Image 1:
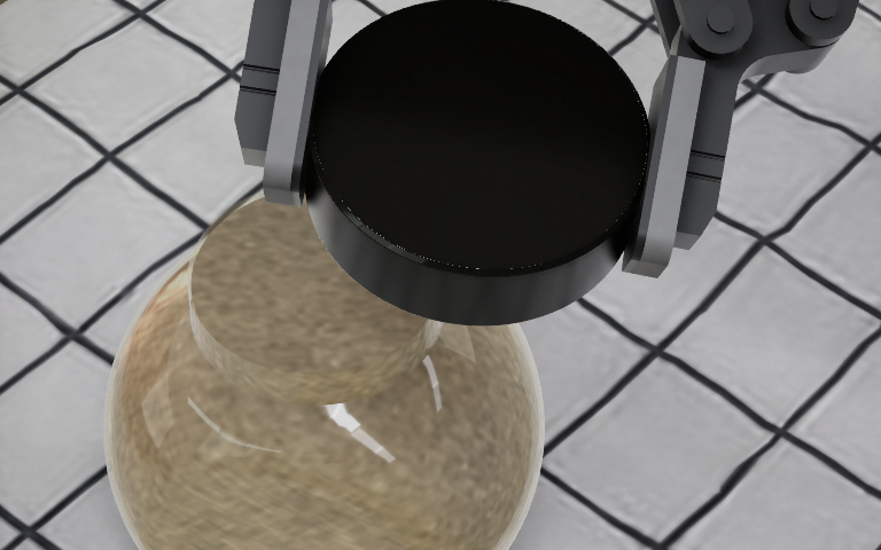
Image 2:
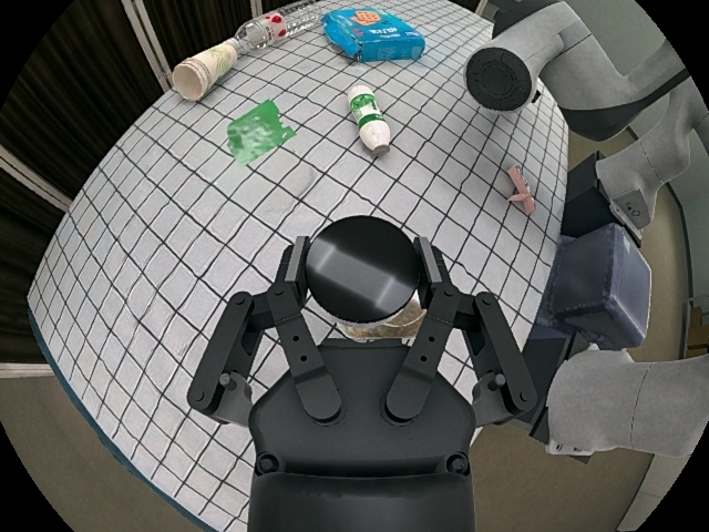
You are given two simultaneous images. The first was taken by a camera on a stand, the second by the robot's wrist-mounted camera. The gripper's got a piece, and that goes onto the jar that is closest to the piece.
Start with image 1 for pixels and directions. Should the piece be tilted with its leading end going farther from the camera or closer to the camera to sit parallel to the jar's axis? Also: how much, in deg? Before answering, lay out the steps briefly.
If it were straight, the piece would be seen about 44° from end-on
It's seen about 36° from end-on
Its rear end leans 44 - 36 = 8° closer to the camera, so its leading end points farther from the camera
Final answer: 8° closer
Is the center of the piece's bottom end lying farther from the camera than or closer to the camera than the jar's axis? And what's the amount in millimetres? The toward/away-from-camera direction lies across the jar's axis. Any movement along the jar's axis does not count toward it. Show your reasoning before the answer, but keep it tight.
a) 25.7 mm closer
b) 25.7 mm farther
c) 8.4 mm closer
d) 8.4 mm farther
Image 1: leading end at [471, 184], jar at [315, 273]
Image 2: leading end at [361, 275], jar at [398, 290]
Let g be the gap along the axis, d the offset away from image 1's camera, and s the offset to the right in image 1
s ≈ 30.8 mm
In image 1 it looks 14.9 mm out along the axis: 0.66 g + 0.75 d - 0.04 s = 14.9
In image 2 it looks -18.4 mm across the axis (down is positive): 0.94 d - 0.34 s = -18.4
Solving: g = 34.0 mm, d = -8.4 mm
Final answer: c
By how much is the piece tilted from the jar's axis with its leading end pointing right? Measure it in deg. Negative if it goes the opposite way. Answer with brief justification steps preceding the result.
Leading end at [471, 184]
10 mm back along its center line: [476, 153]
If it were straight, that would be at [472, 147]
The difference has a component of 4.5 px right
At about 5.4 px/mm, that's 4.5 / 5.4 = 0.8 mm
Its rear end leans asin(0.8 / 10) = 5° that way, so its leading end points left
Final answer: -5
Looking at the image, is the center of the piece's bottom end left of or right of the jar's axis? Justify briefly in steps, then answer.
Leading end at [471, 184], jar at [315, 273]
Gap along the axis ≈ 33.9 mm
Pushed straight on, it lands at [469, 301]
Its miss has a component of 152.7 px right
Scale that way ≈ 4.96 px/mm
Offset = 152.7 / 4.96 = 30.8 mm
Final answer: Right
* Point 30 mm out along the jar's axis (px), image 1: [309, 169]
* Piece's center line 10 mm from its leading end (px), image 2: [362, 269]
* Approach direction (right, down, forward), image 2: [-0.11, 0.24, 0.96]
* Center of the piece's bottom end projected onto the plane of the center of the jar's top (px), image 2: [355, 285]
